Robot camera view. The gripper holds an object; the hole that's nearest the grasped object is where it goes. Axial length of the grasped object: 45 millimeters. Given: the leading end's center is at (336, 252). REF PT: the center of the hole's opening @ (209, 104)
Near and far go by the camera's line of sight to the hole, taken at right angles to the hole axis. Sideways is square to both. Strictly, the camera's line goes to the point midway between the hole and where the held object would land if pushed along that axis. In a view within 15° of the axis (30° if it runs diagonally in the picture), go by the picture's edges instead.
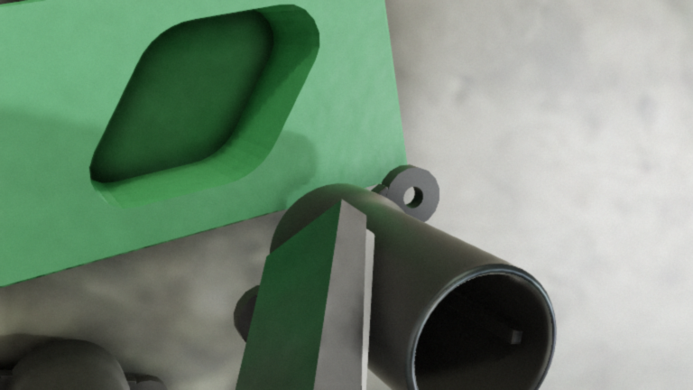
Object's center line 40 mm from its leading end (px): (463, 336)
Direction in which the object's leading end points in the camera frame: [-0.41, -0.20, 0.89]
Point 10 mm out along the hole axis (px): (226, 109)
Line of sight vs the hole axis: 15°
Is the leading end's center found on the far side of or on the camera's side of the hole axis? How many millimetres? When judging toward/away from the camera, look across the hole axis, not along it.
Far side, 27.3 mm
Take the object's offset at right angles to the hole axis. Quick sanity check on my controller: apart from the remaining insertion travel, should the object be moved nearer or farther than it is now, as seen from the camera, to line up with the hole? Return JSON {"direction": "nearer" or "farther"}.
{"direction": "nearer"}
